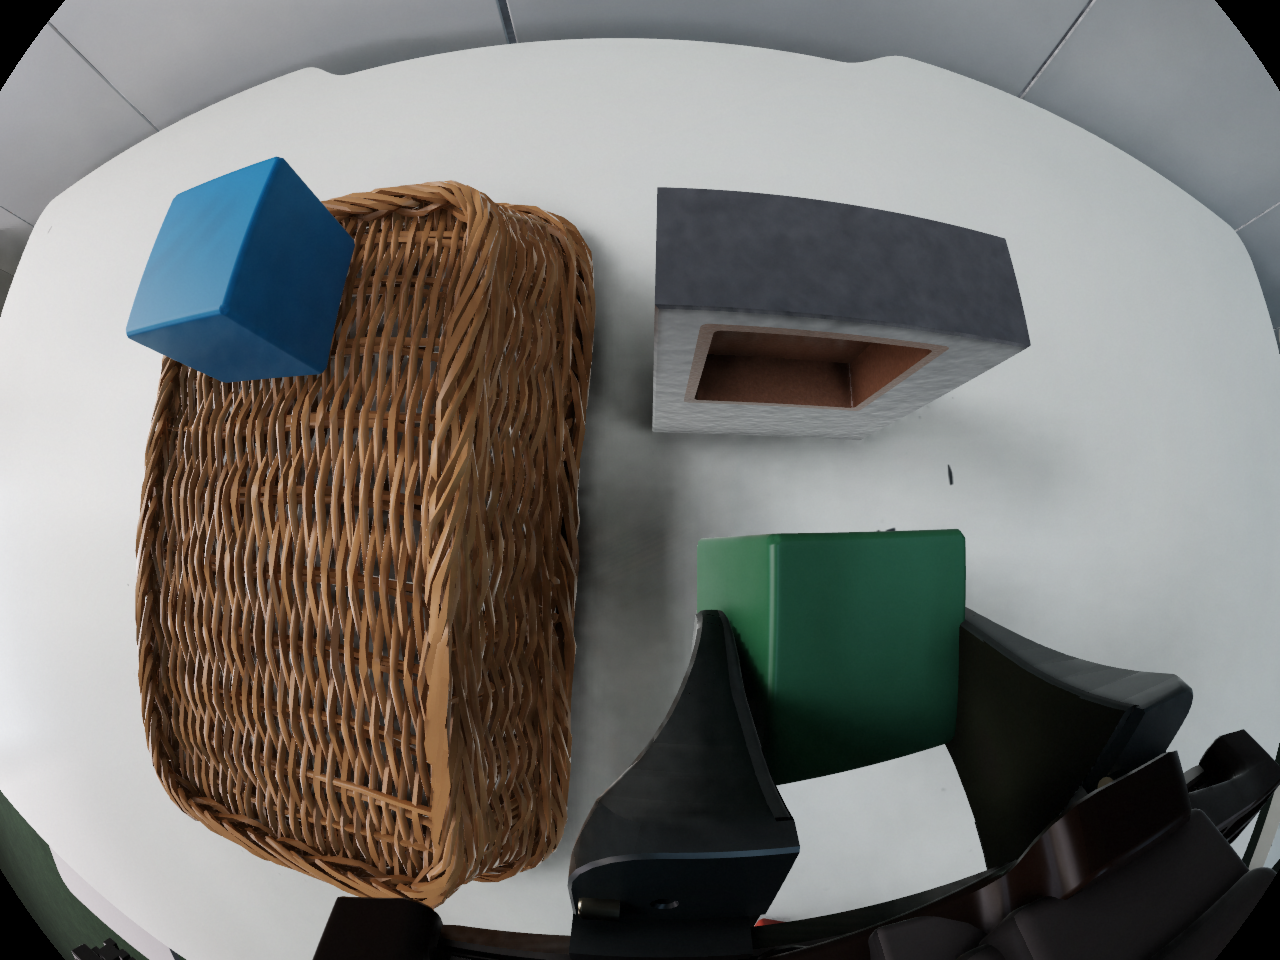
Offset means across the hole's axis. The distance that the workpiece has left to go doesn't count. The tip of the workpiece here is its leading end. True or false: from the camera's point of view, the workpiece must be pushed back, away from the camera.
True
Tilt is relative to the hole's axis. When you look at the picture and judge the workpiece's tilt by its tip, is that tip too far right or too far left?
The tip is too far left.
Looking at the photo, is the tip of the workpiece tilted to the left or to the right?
To the left.
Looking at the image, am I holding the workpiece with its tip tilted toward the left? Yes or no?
Yes
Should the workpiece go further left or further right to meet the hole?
left
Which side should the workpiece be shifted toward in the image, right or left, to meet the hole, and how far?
Left, 4.6 mm
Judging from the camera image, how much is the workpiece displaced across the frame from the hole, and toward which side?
4.6 mm toward the right
